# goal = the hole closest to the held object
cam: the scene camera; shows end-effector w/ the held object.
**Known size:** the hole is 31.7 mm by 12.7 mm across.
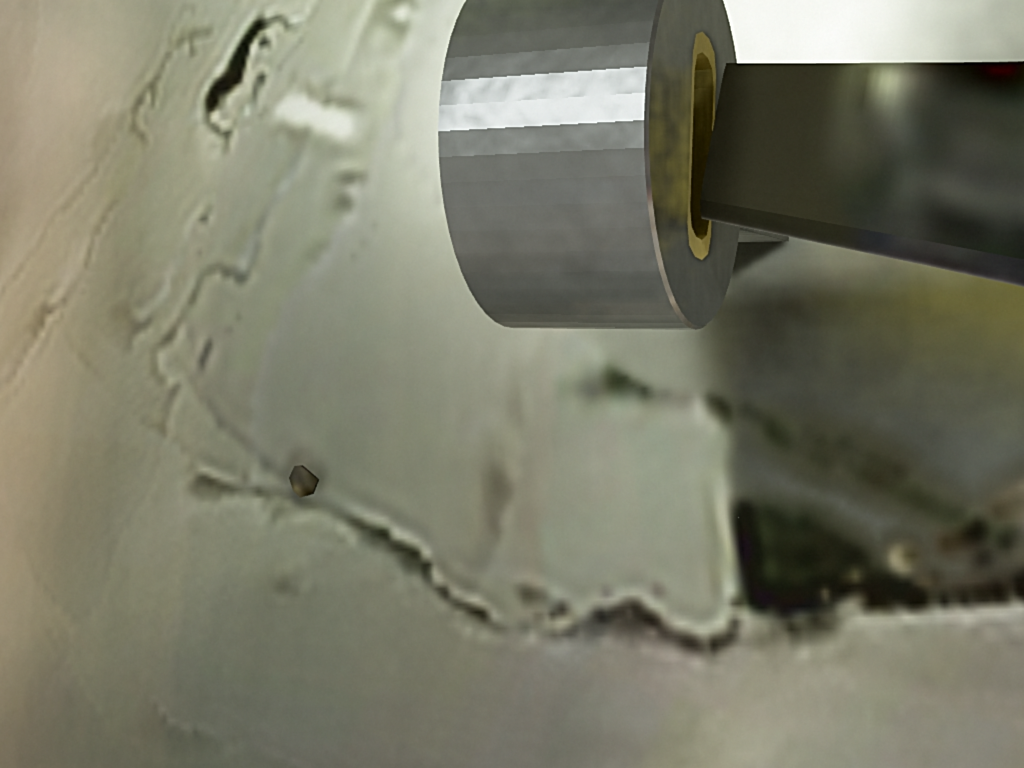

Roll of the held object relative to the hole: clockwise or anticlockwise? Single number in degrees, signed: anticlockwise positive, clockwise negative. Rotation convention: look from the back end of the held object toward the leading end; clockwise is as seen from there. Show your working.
Across its leading end, its midline runs from (700, 215) to (728, 68)
Matched to the hole, that would run from (702, 221) to (726, 60)
So it's rolled about 15° clockwise
=> -15
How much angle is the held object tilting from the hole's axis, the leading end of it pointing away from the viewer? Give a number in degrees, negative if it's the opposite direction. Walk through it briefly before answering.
If it were straight, the held object would be seen about 76° from end-on
It's seen about 83° from end-on
Its back end leans 83 - 76 = 7° away from the viewer, so its leading end points toward the viewer
=> -7
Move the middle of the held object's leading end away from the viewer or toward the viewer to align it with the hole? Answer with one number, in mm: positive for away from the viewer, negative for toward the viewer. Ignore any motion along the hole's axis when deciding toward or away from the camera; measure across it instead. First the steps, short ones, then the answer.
Leading end at (714, 141), hole at (702, 146)
Gap along the axis ≈ 2.2 mm
Pushed straight in, it lands at (702, 141)
Its miss has a component of 0.4 px away from the viewer
Scale that way ≈ 1.51 px/mm
Offset = 0.4 / 1.51 = 0.3 mm
=> -0.3
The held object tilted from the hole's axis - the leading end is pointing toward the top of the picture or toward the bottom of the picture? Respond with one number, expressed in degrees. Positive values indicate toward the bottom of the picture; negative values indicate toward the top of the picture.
-8
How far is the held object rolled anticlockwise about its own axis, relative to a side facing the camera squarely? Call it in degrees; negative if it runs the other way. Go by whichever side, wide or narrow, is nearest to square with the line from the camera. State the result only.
-26
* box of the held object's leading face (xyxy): [700, 62, 728, 219]
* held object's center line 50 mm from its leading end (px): (1021, 171)
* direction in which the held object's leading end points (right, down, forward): [-0.96, -0.15, 0.25]
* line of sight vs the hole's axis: 75 degrees
